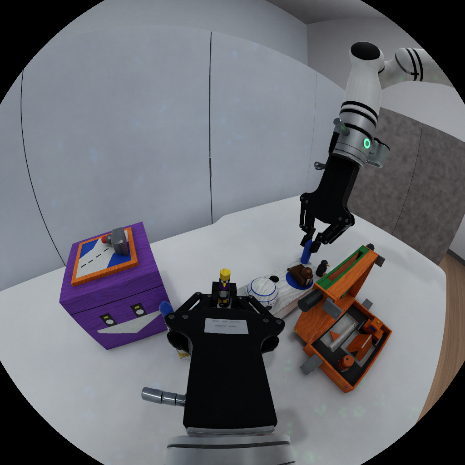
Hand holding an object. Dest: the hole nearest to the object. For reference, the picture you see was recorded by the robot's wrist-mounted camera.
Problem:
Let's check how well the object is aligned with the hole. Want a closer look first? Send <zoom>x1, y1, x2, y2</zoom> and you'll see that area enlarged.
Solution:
<zoom>170, 250, 270, 350</zoom>
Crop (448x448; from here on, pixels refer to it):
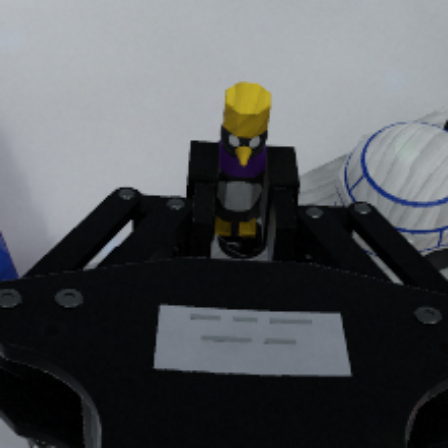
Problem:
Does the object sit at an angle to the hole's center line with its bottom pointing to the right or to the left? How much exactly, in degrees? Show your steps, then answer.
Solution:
Bottom at (231, 237)
50 mm back along its center line: (247, 102)
If it were straight, that would be at (225, 105)
The difference has a component of 22.8 px to the right
At about 4.55 px/mm, that's 22.8 / 4.55 = 5.0 mm
Its back end leans asin(5.0 / 50) = 6° that way, so its bottom points to the left
Answer: Left, 6 degrees
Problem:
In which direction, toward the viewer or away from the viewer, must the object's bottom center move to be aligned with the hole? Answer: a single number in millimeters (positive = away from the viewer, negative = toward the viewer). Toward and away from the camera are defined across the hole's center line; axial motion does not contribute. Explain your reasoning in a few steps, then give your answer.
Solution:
Bottom at (231, 237), hole at (243, 238)
Gap along the axis ≈ 8.9 mm
Pushed straight in, it lands at (232, 255)
Its miss has a component of 16.3 px toward the viewer
Scale that way ≈ 2.97 px/mm
Offset = 16.3 / 2.97 = 5.5 mm
Answer: 5.5
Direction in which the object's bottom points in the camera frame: [-0.11, 0.85, 0.51]
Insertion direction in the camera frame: [-0.01, 0.84, 0.54]
